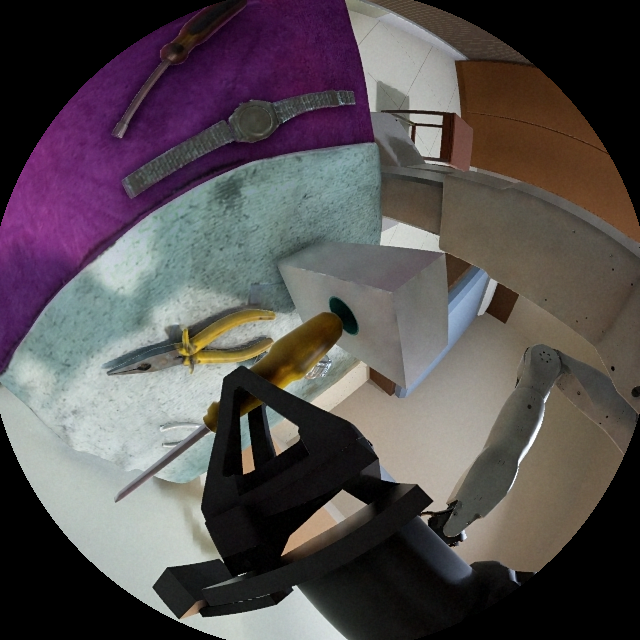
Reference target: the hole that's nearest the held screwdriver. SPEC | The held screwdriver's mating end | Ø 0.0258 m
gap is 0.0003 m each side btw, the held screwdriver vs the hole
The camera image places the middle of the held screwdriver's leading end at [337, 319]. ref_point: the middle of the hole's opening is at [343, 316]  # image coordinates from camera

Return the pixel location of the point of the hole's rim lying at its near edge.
[350, 311]
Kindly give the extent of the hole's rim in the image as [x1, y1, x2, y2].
[329, 297, 357, 334]
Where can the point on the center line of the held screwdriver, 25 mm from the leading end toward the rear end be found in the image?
[306, 344]
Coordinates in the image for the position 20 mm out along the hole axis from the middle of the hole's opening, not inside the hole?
[317, 333]
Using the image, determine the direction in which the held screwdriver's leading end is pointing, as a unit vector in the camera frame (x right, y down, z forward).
[0.74, -0.61, 0.28]
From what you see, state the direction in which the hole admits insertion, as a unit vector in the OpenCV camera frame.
[0.79, -0.52, 0.32]
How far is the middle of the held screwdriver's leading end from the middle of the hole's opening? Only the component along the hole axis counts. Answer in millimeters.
4.3 mm
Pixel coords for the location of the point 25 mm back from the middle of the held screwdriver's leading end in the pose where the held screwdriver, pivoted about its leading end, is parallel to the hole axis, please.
[304, 341]
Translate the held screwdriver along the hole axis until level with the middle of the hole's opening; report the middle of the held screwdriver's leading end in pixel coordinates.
[342, 315]
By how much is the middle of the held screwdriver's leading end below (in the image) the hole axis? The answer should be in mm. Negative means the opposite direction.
-0.6
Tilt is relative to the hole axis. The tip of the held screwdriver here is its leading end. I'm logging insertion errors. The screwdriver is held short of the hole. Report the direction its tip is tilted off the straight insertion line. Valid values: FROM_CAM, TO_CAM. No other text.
TO_CAM
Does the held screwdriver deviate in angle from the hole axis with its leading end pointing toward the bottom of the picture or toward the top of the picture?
Up
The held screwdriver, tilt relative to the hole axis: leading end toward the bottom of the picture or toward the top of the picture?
Up
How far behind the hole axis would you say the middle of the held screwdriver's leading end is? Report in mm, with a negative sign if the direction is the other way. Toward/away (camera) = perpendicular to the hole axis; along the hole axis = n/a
0.1
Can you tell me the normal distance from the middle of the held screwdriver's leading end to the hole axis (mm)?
0.6
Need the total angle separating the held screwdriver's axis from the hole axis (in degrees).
6.2
